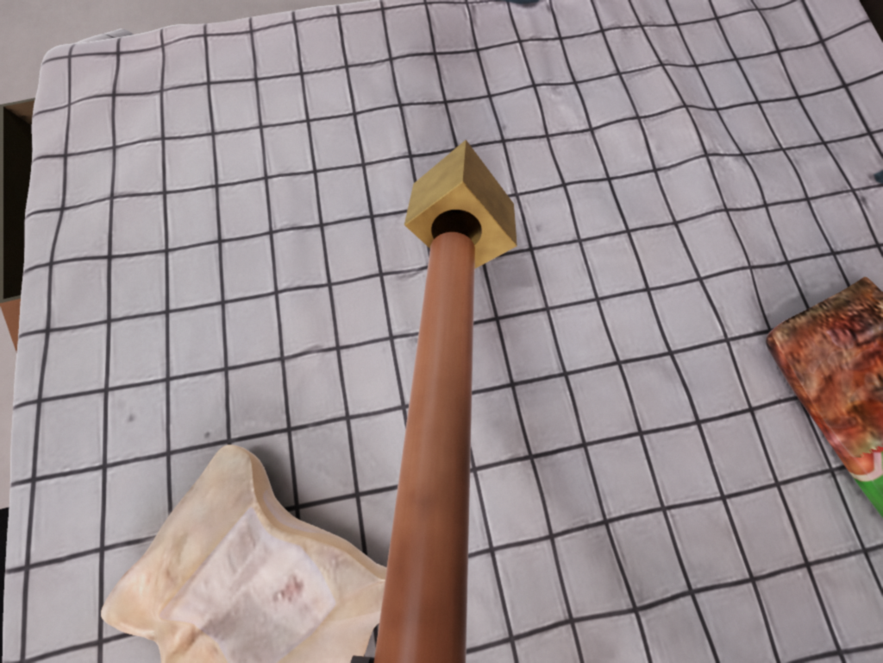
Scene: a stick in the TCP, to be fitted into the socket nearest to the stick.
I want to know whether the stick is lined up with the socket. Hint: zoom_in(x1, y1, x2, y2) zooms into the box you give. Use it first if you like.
zoom_in(350, 160, 560, 370)
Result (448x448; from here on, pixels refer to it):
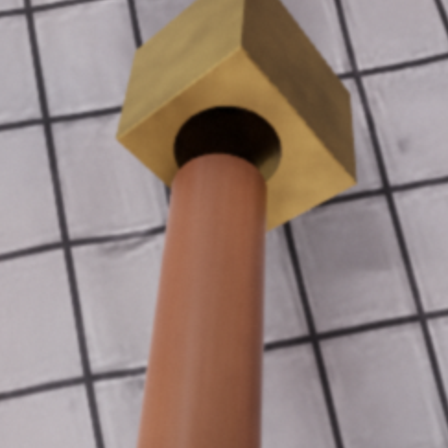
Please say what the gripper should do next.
Shift the stick 1 mm to the right and 10 mm nearer to the camera. Then push it straight in.
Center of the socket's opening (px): (227, 153)
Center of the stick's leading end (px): (219, 190)
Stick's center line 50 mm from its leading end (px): (207, 339)
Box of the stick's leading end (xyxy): [171, 152, 267, 225]
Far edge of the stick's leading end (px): (216, 225)
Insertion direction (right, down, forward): [0.08, -0.83, 0.56]
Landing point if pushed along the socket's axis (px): (220, 183)
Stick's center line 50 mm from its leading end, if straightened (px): (206, 339)
